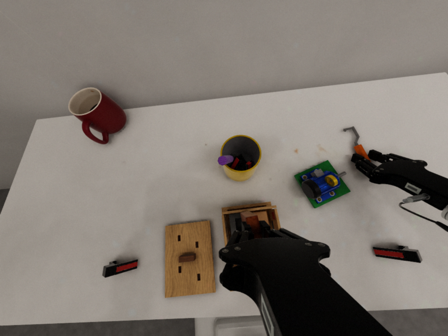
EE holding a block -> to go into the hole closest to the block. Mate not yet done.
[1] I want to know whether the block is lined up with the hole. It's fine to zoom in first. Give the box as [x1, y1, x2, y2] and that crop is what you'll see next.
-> [200, 170, 300, 270]
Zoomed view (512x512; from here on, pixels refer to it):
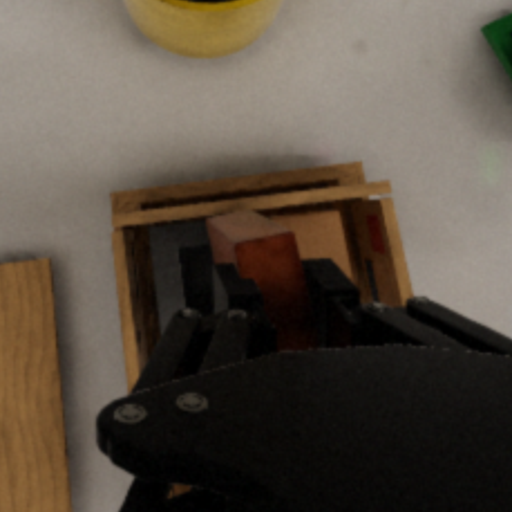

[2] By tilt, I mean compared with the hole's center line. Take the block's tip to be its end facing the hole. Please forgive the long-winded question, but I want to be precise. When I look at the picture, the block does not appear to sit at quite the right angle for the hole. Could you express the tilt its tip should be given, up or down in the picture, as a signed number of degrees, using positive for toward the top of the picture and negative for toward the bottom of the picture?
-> -6°

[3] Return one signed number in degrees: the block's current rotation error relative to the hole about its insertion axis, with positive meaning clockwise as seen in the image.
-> -4

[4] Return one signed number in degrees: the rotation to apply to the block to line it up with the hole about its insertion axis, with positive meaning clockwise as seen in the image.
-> 4

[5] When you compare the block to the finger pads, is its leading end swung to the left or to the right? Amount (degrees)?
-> right, 2°

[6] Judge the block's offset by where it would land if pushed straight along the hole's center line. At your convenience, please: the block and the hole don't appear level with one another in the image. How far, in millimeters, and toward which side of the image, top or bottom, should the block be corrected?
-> Toward the bottom, 10.5 mm

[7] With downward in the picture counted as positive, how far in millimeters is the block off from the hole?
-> -10.5 mm

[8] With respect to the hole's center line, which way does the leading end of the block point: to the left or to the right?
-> left

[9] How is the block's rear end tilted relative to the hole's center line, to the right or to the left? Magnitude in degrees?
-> right, 5°

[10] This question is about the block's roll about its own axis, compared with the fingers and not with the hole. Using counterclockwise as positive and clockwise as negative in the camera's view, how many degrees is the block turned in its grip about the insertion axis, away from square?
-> +9°
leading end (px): x=238, y=260
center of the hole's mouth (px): x=208, y=294
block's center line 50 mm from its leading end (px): x=270, y=292
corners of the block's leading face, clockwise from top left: x=204, y=218, x=251, y=208, x=272, y=302, x=224, y=313
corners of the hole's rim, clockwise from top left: x=176, y=248, x=225, y=242, x=240, y=341, x=189, y=347
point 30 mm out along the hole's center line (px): x=211, y=304

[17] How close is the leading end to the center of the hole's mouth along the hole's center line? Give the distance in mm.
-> Hard to tell when looking along the axis: probably 4 to 30 mm. A side view would settle it.
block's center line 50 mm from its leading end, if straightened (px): x=252, y=270
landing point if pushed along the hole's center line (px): x=236, y=258
